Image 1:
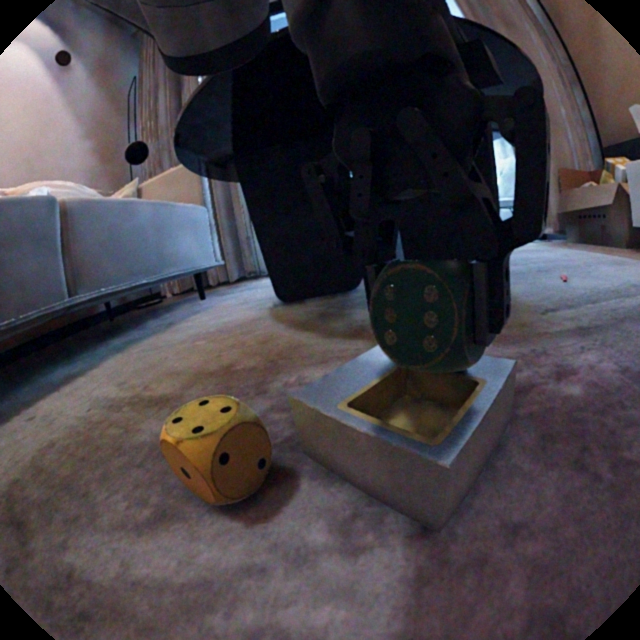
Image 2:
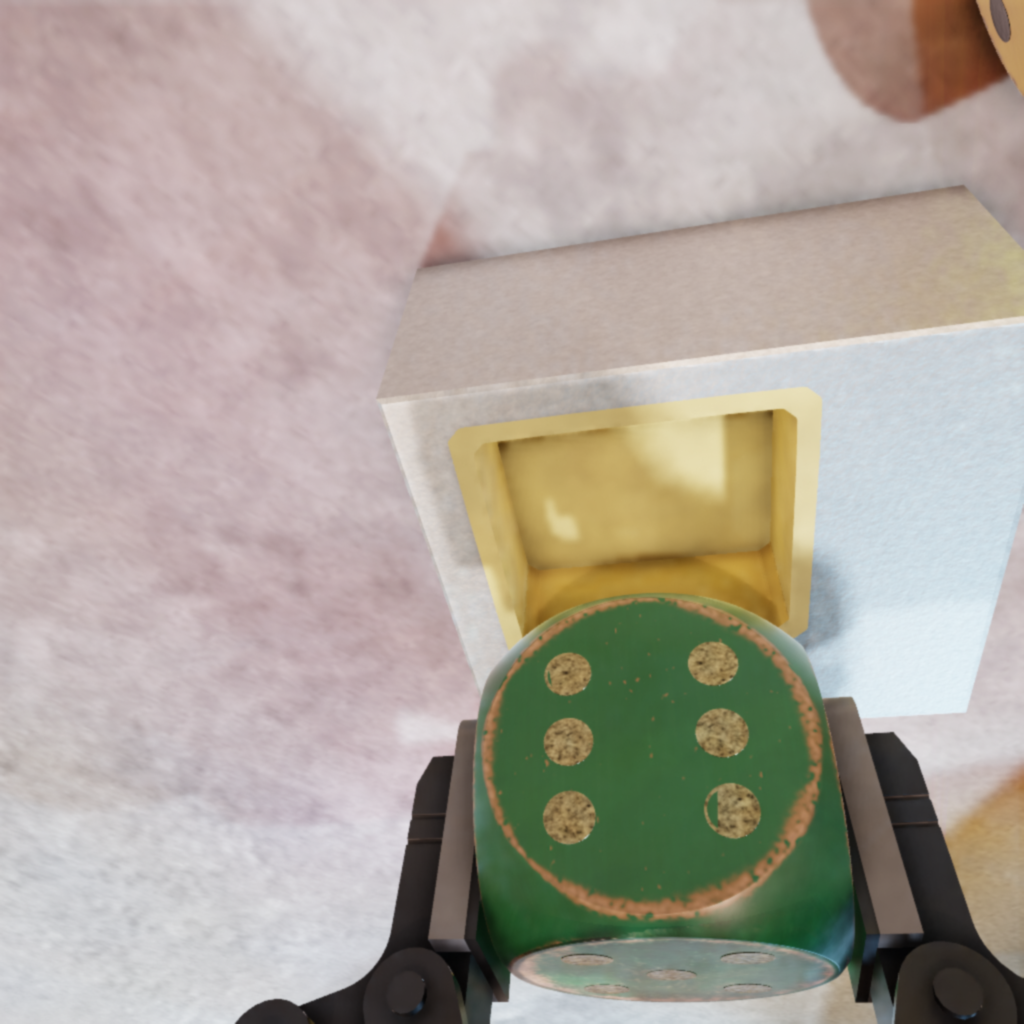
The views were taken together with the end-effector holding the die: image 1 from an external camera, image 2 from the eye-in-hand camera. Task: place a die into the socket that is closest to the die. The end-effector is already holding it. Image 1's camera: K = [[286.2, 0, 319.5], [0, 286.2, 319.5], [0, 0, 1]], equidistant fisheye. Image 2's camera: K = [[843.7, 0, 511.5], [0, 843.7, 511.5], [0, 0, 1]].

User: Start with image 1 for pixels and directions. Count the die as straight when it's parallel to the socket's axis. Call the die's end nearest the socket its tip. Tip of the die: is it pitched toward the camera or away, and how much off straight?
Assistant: Toward, 8.2°

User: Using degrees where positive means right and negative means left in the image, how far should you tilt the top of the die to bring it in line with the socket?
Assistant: -5.4°

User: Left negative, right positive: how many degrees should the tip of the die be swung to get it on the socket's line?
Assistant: 5.4°

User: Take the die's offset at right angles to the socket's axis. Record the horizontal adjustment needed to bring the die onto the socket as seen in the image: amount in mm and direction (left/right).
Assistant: 9.9 mm left

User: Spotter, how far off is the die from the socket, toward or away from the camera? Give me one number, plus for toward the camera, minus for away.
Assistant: -13.8 mm

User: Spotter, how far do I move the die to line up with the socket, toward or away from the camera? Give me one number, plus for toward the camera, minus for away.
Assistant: +13.8 mm

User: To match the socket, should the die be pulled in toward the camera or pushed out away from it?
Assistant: Pulled in
